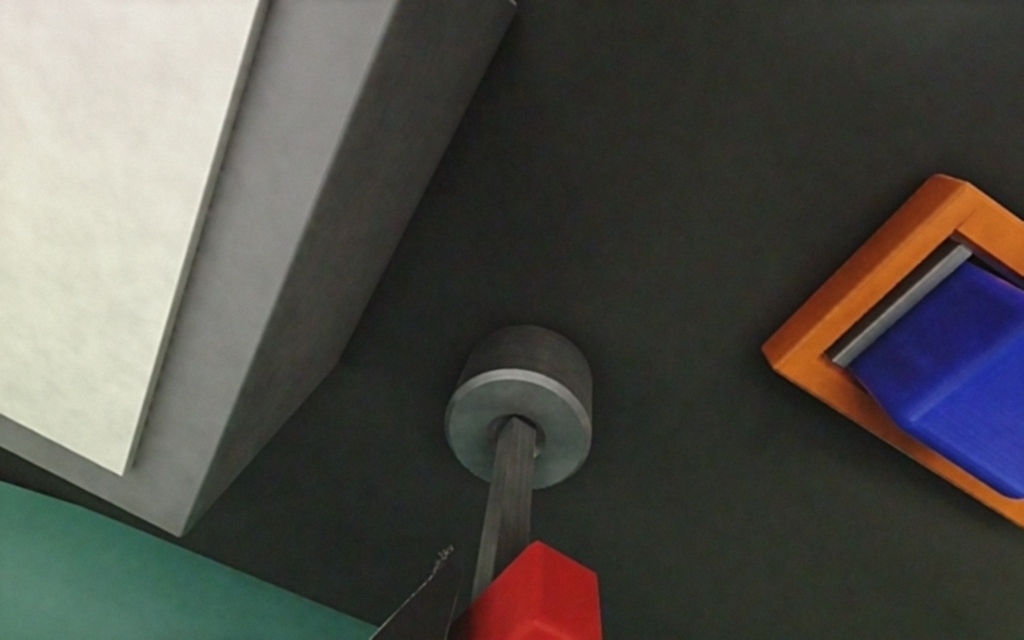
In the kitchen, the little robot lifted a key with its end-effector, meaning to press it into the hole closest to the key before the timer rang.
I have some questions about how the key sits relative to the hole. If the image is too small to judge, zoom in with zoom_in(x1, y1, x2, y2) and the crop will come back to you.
zoom_in(420, 360, 600, 540)
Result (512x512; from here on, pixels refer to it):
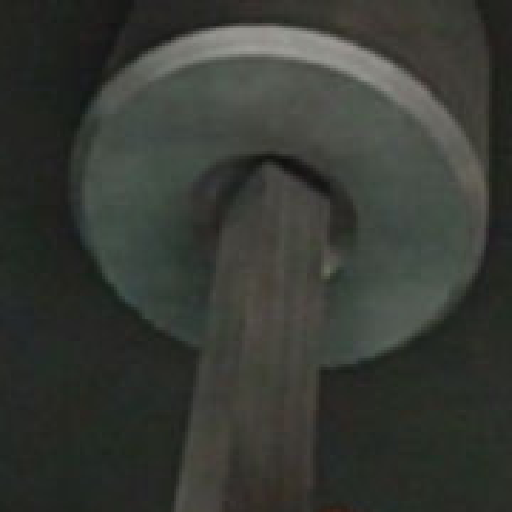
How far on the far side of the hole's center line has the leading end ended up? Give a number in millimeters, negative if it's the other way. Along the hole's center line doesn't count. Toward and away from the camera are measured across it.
-4.3
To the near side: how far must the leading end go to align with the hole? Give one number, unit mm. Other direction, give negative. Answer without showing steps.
-4.3
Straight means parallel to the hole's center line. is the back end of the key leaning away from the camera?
no
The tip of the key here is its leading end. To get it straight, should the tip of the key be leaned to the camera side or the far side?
Lean it 2.4° to the camera side.
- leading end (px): [277, 202]
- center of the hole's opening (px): [272, 220]
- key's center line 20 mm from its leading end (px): [261, 339]
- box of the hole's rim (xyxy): [194, 154, 351, 282]
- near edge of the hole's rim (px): [286, 156]
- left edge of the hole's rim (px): [194, 201]
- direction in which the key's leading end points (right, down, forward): [0.08, -0.40, 0.91]
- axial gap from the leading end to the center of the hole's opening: 2.4 mm
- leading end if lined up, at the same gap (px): [268, 235]
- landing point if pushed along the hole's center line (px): [280, 187]
